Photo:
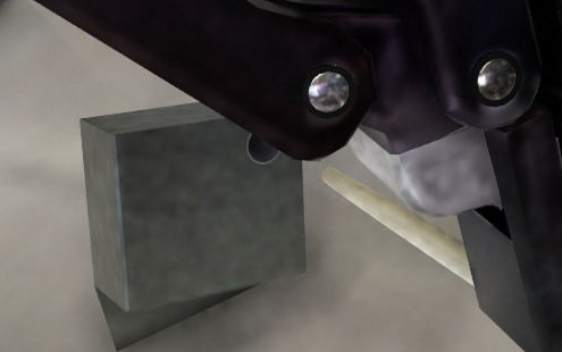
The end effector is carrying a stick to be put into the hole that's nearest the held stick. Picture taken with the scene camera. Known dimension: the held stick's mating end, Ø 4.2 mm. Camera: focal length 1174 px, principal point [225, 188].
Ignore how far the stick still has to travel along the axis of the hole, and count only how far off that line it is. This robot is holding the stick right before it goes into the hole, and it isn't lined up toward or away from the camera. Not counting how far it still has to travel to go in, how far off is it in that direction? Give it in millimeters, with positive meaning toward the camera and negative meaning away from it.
-1 mm
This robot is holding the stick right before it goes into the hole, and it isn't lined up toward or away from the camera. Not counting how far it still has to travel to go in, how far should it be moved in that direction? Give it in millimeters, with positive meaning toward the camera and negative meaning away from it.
+1 mm
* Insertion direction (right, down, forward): [-0.43, -0.21, 0.88]
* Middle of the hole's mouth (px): [264, 144]
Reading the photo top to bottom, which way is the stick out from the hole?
Toward the bottom
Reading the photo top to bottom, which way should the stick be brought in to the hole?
Toward the top
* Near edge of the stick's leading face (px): [321, 171]
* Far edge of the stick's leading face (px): [335, 177]
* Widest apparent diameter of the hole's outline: 36 px
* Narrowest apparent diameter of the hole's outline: 31 px
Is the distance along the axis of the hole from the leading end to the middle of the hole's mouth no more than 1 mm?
No
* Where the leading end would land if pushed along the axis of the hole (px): [266, 150]
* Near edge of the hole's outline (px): [249, 138]
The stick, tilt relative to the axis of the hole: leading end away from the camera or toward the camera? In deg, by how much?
12° away
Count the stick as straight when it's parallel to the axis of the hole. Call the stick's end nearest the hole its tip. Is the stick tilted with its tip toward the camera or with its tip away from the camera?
It's tilted 12° with its tip away from the camera.
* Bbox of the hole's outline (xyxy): [248, 126, 280, 162]
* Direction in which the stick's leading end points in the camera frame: [-0.22, -0.21, 0.95]
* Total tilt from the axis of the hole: 13°
